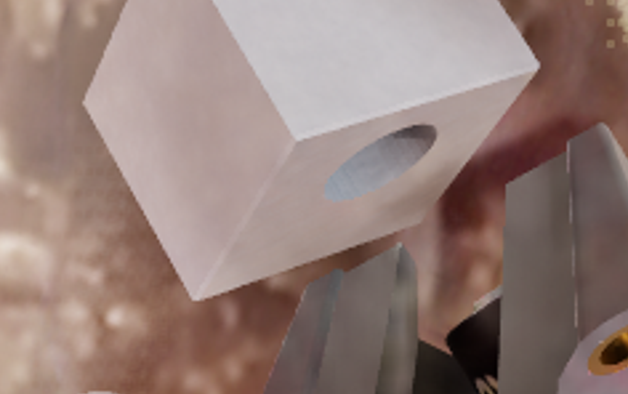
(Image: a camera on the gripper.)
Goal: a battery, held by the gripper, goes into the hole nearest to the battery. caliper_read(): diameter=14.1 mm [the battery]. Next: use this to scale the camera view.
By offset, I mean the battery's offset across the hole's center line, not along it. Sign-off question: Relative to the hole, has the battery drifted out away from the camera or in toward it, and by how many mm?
In toward the camera, 3.8 mm
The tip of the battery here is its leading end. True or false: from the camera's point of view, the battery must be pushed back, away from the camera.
True
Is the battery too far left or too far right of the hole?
right
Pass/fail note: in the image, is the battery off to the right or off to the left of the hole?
Off to the right
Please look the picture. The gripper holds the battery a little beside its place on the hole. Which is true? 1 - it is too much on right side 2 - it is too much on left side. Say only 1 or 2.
1
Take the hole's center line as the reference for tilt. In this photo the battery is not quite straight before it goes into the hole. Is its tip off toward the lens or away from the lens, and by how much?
Toward the lens, 7°
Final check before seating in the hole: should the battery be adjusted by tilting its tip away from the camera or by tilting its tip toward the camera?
It should be adjusted by tilting its tip 7° away from the camera.
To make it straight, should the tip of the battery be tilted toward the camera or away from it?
The tip should be tilted 7° away from the camera.
